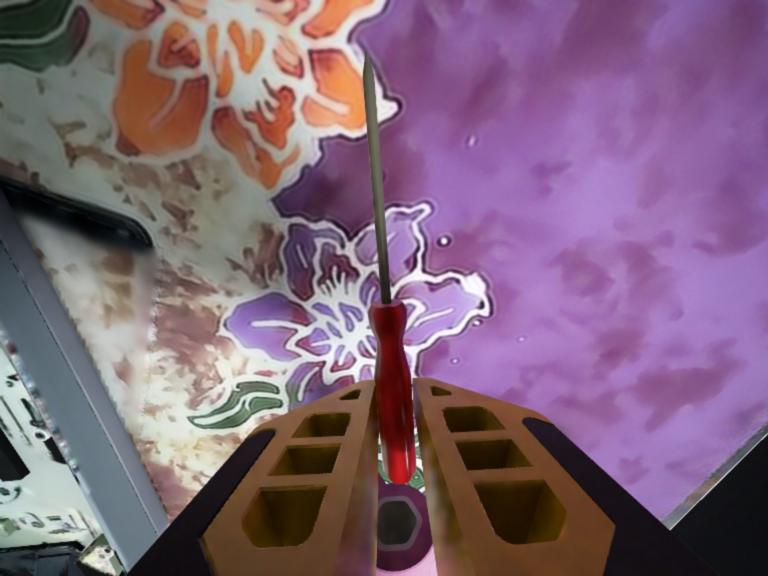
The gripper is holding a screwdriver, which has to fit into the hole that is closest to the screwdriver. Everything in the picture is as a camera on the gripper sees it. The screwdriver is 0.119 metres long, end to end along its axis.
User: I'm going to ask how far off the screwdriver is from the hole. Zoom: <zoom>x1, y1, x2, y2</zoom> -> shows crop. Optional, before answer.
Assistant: <zoom>290, 336, 530, 576</zoom>
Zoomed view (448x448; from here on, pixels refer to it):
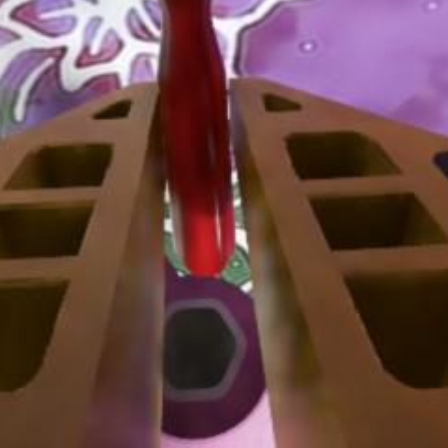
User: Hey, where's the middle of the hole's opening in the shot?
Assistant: (195, 345)
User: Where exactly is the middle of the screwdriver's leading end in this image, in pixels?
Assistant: (206, 260)
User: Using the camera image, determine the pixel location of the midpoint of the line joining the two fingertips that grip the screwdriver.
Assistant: (194, 102)
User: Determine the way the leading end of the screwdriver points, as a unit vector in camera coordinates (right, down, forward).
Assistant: [0.08, 0.97, 0.22]
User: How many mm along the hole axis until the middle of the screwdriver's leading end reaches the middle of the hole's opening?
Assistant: 18.3 mm
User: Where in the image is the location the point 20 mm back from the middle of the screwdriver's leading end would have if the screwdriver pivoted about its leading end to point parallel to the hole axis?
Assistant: (196, 167)
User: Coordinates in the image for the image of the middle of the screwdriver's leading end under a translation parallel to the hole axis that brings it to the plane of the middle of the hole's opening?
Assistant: (213, 335)
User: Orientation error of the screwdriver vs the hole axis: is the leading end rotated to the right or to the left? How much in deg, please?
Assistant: 1° left
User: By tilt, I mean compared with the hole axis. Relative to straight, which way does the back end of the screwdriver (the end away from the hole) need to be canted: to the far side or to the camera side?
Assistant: Camera side
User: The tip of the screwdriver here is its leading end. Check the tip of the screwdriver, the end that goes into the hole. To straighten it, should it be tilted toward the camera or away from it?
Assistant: Away from it
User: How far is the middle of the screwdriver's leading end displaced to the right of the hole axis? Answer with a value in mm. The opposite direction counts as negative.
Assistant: 3.6
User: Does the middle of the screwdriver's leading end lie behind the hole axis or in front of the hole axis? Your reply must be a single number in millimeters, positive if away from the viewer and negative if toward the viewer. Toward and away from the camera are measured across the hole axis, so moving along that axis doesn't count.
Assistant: 1.4
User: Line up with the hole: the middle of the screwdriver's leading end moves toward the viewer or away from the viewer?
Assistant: toward
